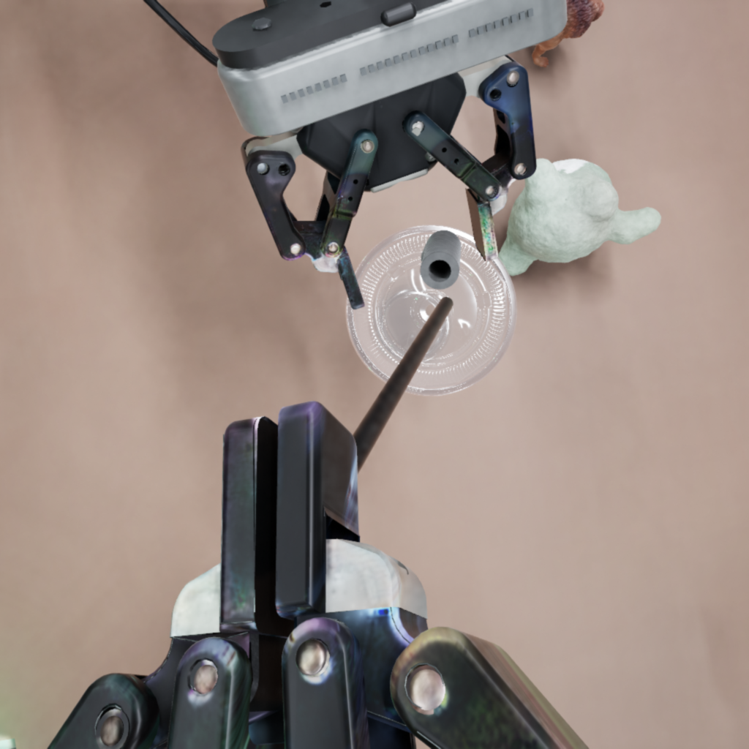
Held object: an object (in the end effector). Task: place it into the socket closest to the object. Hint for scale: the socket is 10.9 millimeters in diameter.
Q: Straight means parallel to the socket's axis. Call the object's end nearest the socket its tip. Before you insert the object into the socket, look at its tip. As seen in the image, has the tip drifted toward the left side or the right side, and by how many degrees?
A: The right side, 7 degrees
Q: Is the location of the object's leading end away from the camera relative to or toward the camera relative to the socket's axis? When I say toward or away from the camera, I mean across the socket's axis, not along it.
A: Toward
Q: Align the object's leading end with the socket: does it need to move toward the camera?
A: No
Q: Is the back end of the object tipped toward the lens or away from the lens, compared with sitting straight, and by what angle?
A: Toward the lens, 4°
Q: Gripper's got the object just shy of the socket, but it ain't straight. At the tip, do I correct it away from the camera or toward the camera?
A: Toward
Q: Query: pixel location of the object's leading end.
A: (446,303)
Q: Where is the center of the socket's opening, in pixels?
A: (439,271)
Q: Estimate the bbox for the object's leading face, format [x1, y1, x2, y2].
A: [439, 296, 453, 310]
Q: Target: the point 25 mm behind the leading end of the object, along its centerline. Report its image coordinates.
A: (436,319)
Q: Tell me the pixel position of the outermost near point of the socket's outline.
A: (441,260)
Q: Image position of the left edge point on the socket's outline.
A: (428,269)
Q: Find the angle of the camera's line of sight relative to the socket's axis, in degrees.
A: 17
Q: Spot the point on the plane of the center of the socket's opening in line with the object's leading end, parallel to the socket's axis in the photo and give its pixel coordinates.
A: (450,268)
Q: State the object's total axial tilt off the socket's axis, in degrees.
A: 8
